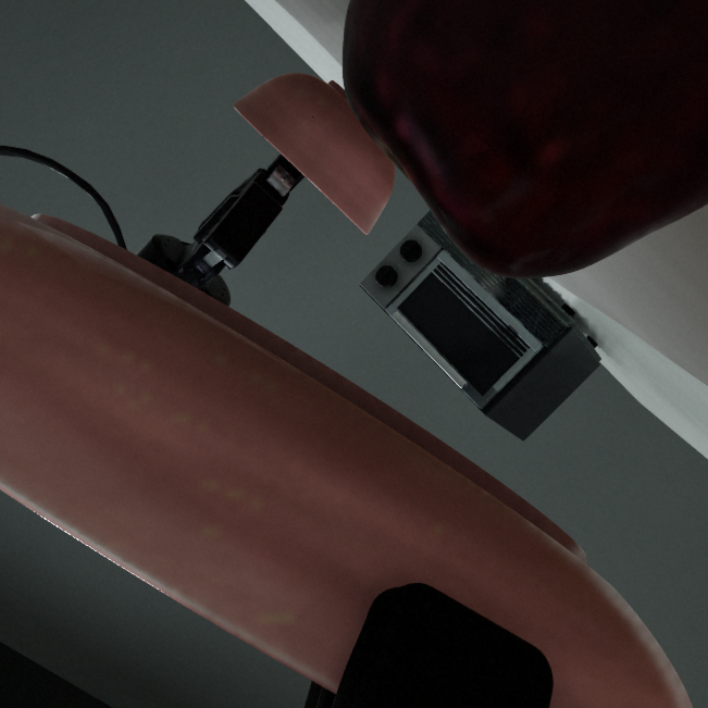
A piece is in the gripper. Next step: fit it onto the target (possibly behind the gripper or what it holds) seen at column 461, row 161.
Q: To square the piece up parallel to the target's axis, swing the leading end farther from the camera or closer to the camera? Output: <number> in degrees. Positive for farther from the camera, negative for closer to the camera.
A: -15
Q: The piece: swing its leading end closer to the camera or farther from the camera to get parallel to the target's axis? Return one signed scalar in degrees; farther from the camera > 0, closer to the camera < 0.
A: -15
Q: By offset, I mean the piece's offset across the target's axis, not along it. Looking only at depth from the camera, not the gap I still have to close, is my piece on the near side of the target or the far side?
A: It's on the far side.
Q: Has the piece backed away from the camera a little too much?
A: Yes
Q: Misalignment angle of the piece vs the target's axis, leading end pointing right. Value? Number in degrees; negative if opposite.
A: -11
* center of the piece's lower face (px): (314, 397)
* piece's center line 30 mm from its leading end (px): (231, 528)
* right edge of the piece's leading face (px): (568, 557)
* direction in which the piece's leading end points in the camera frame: [0.52, -0.84, 0.12]
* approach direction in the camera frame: [0.69, -0.71, -0.11]
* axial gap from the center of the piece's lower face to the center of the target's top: 51 mm
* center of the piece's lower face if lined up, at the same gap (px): (261, 372)
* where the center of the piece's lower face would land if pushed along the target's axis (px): (495, 208)
